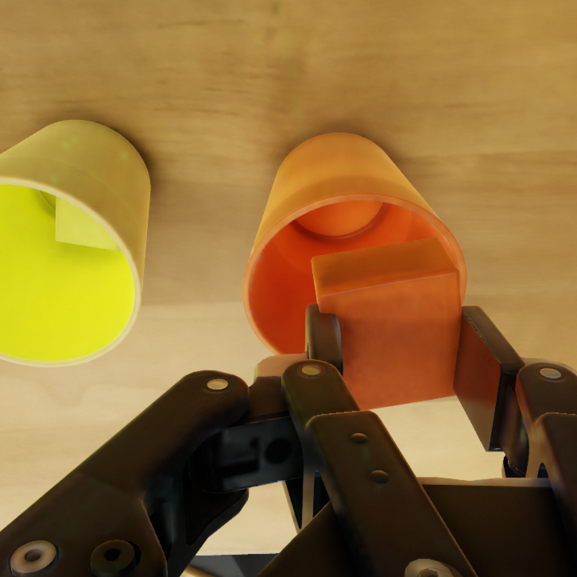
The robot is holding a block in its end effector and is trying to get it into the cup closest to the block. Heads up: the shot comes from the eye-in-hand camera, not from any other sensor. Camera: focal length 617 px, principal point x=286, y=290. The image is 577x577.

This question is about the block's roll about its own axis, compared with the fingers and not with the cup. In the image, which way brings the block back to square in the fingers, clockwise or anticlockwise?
clockwise
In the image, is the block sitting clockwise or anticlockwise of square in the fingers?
anticlockwise
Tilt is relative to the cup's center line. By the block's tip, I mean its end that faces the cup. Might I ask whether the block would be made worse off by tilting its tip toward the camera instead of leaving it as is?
No
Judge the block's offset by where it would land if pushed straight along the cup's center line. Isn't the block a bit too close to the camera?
Yes
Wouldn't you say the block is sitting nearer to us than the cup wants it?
Yes
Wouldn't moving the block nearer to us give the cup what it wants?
No
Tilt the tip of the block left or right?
Right
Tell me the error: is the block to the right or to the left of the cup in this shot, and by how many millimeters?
To the right, 8 millimeters
